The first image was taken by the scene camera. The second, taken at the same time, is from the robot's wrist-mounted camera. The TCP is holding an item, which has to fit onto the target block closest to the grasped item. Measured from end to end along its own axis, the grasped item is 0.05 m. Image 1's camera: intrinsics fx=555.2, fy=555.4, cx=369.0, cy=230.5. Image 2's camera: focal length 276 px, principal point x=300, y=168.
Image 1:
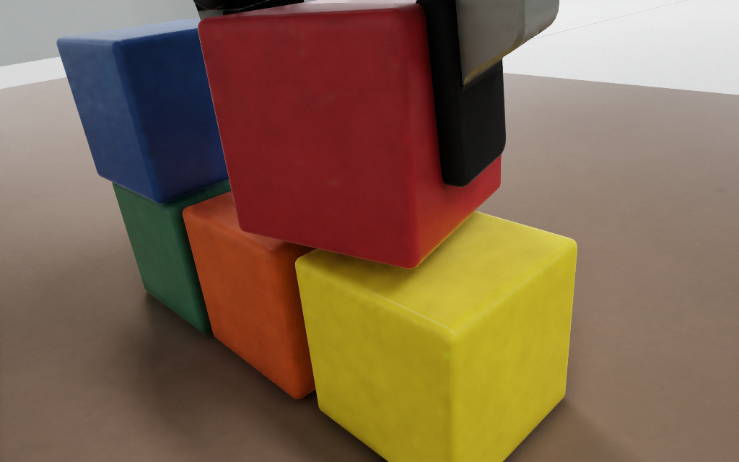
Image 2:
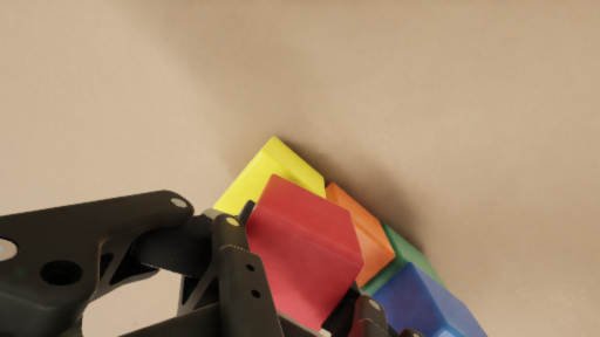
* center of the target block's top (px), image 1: x=433, y=247
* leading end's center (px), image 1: x=375, y=210
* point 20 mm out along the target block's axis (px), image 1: x=430, y=170
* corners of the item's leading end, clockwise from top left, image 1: x=237, y=233, x=350, y=169, x=502, y=188, x=414, y=274
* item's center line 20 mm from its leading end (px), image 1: x=368, y=134
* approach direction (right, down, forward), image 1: [0.09, 0.90, 0.43]
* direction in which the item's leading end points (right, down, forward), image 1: [0.09, 0.90, 0.43]
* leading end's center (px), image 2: x=292, y=226
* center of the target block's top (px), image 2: x=268, y=205
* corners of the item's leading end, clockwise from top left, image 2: x=272, y=171, x=351, y=210, x=310, y=275, x=237, y=241
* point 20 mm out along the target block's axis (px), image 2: x=262, y=221
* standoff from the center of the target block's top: 6.2 mm
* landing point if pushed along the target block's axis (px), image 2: x=293, y=221
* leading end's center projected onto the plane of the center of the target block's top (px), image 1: x=377, y=231
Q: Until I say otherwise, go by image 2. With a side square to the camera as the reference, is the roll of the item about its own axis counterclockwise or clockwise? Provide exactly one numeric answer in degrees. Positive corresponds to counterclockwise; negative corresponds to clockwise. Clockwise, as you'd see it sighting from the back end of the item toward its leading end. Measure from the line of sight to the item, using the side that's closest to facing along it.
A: -18.9
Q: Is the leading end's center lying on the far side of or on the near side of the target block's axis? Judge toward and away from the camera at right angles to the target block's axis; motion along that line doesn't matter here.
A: far side
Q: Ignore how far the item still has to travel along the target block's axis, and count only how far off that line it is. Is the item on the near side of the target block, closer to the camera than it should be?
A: No
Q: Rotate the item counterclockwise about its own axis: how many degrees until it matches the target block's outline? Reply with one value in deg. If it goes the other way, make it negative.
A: -13.6
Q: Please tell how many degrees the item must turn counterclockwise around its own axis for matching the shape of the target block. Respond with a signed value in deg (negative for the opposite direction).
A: -13.6
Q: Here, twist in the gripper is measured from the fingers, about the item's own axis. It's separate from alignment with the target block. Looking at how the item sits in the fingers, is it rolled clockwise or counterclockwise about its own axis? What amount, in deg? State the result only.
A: 5.7° counterclockwise
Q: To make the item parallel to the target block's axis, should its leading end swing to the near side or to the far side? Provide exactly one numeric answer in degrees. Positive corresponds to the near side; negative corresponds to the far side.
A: -0.4
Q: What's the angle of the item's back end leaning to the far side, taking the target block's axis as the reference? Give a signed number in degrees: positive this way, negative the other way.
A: 0.4
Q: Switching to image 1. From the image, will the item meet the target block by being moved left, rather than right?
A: No
